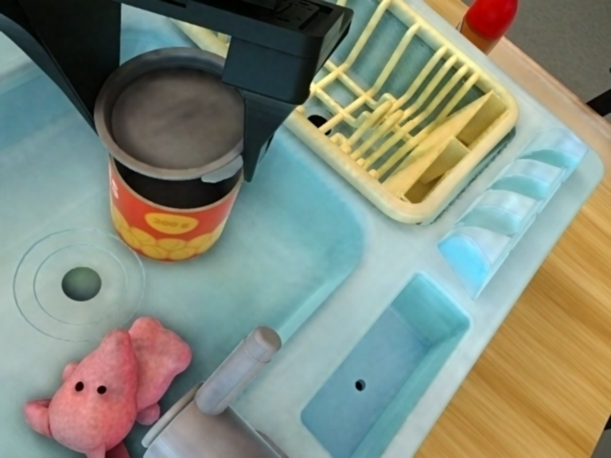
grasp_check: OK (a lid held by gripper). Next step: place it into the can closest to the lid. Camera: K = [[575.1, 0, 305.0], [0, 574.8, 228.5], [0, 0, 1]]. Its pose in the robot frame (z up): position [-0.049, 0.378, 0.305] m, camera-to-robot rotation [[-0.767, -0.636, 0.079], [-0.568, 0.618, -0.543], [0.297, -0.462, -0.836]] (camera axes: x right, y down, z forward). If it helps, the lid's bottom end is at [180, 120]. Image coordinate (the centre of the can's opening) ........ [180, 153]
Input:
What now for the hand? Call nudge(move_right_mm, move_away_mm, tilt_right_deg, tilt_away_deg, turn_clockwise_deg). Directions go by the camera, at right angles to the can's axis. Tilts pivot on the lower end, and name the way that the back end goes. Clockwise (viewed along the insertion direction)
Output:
nudge(2.5, 1.9, 12, 3, 0)
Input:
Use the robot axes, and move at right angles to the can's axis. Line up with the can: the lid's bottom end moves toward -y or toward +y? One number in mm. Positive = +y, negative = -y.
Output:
-3
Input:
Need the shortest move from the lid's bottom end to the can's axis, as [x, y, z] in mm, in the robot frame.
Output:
[-1.0, -2.9, 0.0]
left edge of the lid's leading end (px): [110, 113]
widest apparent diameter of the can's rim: 131 px
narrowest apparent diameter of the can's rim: 104 px
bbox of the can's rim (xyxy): [112, 103, 242, 209]
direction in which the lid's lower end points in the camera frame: [-0.10, 0.44, 0.89]
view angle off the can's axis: 35.5 deg
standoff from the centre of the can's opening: 26 mm
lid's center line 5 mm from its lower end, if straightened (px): [182, 113]
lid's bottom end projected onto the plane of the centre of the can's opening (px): [174, 155]
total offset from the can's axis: 3 mm
